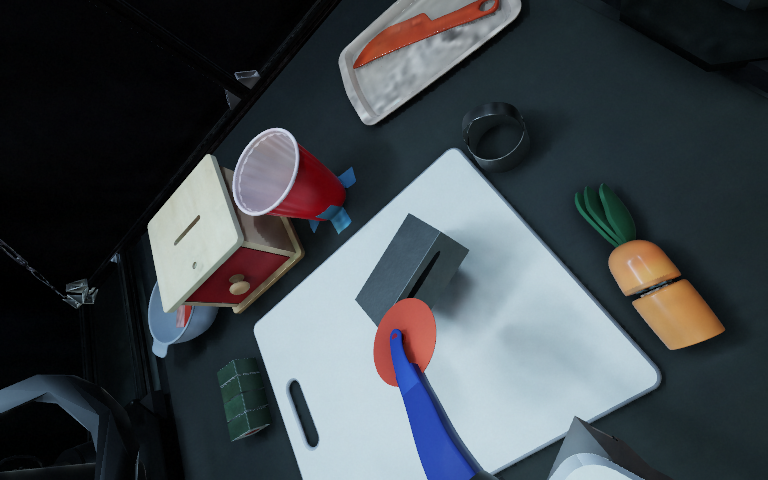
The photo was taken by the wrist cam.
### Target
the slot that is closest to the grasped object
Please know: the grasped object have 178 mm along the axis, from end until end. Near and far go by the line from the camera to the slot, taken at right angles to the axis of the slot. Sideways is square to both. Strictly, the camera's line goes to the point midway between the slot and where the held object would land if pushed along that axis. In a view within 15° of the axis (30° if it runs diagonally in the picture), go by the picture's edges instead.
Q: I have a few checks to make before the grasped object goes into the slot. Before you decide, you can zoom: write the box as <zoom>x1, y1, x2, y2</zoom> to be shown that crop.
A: <zoom>240, 150, 570, 480</zoom>
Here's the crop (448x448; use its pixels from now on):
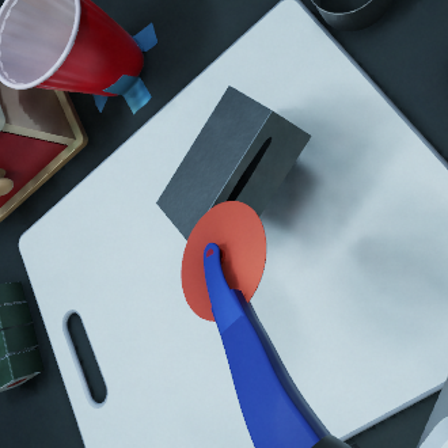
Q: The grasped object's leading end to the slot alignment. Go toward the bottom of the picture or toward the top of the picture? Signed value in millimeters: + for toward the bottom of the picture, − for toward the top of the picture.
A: -33
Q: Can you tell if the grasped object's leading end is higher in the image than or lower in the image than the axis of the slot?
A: Lower
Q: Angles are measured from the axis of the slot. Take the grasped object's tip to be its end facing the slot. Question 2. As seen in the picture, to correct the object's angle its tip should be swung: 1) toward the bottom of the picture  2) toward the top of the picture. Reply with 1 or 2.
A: 1
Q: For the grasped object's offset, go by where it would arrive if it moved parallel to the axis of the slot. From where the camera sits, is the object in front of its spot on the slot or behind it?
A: in front
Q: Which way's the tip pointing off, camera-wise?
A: Away from the camera.
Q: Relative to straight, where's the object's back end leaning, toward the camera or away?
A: It's leaning toward the camera.
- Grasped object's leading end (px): [200, 219]
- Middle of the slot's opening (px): [242, 181]
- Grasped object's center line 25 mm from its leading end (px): [216, 250]
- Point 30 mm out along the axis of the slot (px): [274, 208]
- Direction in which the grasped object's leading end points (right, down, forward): [-0.34, -0.49, 0.80]
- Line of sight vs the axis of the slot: 48 deg
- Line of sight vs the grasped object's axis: 47 deg
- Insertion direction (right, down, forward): [-0.50, -0.39, 0.78]
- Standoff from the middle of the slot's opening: 4 mm
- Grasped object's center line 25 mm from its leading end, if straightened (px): [224, 245]
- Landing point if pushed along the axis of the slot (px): [197, 215]
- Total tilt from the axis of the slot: 11 deg
